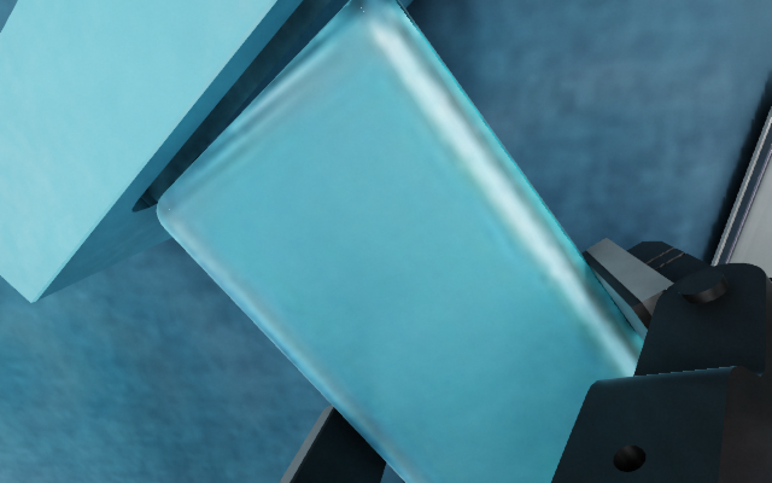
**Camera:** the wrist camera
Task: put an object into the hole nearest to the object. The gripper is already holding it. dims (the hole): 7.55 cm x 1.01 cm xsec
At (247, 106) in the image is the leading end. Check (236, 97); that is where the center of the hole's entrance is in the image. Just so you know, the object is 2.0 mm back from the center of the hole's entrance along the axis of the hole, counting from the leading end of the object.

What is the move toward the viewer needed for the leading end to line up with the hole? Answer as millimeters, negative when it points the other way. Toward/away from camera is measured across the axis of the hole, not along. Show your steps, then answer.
Leading end at (247, 106), hole at (236, 97)
Gap along the axis ≈ 2.0 mm
Pushed straight in, it lands at (240, 99)
Its miss has a component of 4.5 px away from the viewer
Scale that way ≈ 1.75 px/mm
Offset = 4.5 / 1.75 = 2.6 mm
Answer: 2.6
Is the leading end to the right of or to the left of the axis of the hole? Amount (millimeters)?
0.4 mm right
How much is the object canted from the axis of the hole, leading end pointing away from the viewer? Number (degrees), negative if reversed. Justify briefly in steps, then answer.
If it were straight, the object would be seen about 72° from end-on
It's seen about 74° from end-on
Its tail end leans 74 - 72 = 2° away from the viewer, so its leading end points toward the viewer
Answer: -2
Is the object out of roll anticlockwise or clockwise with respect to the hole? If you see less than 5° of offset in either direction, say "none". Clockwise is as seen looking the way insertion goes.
none
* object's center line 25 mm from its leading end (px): (325, 194)
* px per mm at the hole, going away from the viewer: 1.8
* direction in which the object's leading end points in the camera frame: [-0.65, -0.74, -0.18]
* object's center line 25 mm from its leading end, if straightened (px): (326, 193)
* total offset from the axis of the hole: 2.6 mm
